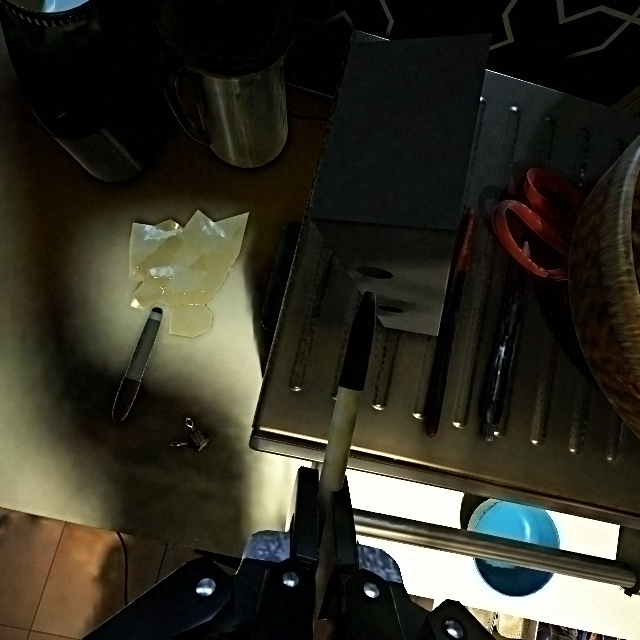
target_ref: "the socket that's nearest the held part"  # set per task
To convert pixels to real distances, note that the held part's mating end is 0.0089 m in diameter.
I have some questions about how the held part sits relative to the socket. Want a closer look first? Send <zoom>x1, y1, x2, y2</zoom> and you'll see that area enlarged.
<zoom>290, 260, 420, 390</zoom>
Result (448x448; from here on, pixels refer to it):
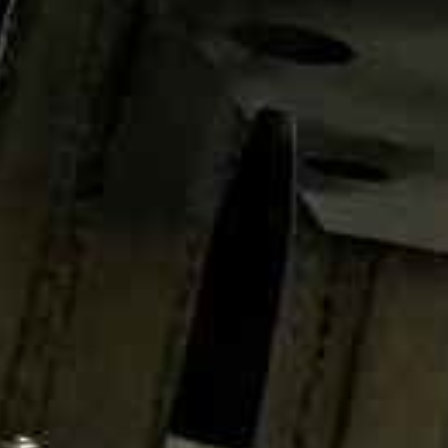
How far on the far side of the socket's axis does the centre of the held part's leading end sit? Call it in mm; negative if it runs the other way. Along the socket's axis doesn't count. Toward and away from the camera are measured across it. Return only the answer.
1.7
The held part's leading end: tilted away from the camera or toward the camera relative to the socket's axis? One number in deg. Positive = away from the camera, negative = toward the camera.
-2
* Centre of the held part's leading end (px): (276, 112)
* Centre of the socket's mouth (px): (290, 44)
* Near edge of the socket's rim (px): (293, 25)
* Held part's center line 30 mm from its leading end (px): (216, 403)
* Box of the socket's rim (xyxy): [226, 22, 354, 65]
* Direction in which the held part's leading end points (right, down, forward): [0.21, -0.97, 0.10]
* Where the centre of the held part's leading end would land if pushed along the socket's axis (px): (289, 49)
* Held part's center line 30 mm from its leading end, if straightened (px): (217, 403)
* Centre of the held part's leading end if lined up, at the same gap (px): (276, 108)
